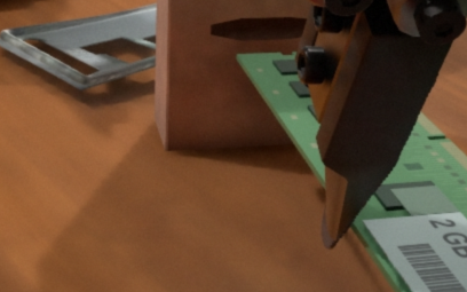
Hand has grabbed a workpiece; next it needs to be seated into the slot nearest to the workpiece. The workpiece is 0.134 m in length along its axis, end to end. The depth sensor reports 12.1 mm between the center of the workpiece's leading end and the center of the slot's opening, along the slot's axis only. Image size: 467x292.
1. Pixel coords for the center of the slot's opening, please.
[275, 28]

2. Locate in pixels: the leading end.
[297, 54]

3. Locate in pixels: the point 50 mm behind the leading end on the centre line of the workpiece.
[363, 133]

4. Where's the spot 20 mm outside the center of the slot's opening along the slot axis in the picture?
[296, 58]

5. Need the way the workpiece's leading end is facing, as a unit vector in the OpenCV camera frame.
[-0.25, -0.34, 0.91]

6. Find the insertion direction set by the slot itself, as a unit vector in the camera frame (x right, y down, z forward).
[-0.25, -0.39, 0.89]

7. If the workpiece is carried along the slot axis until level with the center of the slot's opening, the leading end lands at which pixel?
[284, 36]

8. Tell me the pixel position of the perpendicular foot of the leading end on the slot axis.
[288, 45]

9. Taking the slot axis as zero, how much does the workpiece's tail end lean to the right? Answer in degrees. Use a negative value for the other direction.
0

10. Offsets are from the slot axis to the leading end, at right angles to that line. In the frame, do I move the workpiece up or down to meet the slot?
up

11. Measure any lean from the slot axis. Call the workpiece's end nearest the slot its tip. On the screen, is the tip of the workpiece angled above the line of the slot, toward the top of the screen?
No

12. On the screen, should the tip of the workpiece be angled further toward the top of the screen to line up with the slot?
Yes
